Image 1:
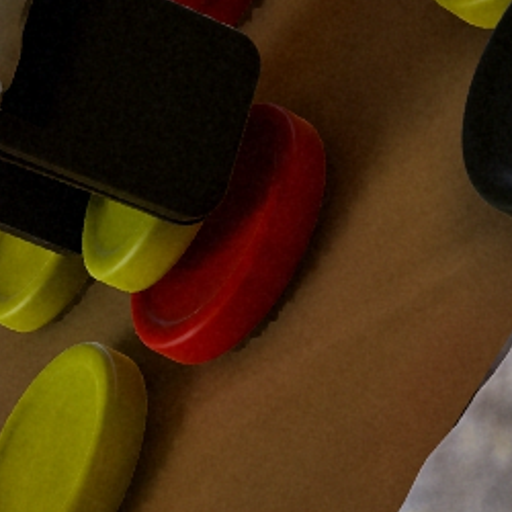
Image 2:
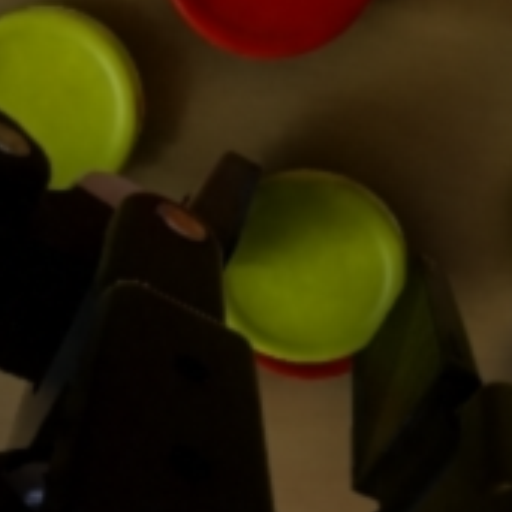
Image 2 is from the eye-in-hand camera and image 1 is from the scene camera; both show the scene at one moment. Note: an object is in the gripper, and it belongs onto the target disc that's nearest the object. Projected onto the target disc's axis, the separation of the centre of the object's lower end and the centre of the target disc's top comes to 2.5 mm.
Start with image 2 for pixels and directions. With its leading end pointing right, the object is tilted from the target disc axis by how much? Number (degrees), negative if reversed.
6
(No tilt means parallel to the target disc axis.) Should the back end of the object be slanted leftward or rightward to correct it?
It should be slanted rightward.
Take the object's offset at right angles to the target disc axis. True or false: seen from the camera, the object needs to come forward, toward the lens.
False
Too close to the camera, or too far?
Too close.
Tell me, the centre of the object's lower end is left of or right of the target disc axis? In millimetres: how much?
0 mm
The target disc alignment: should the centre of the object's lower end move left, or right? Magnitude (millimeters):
0 mm
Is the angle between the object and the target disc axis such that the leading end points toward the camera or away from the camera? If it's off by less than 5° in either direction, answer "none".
none
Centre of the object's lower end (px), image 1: (183, 169)
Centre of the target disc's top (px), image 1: (205, 221)
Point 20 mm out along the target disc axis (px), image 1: (59, 143)
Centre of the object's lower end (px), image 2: (307, 262)
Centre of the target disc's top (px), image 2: (316, 301)
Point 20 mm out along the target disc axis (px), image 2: (330, 358)
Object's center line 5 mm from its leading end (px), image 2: (306, 274)
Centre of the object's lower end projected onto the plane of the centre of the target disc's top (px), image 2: (306, 257)
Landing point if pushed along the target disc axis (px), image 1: (200, 179)
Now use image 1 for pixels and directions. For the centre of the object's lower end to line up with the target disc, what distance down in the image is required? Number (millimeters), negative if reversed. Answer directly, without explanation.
4
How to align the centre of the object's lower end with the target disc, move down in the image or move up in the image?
Down
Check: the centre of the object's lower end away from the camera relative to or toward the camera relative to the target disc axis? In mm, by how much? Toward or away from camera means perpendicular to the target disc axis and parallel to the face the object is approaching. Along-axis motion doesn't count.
7 mm away
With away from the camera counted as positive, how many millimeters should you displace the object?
-7 mm
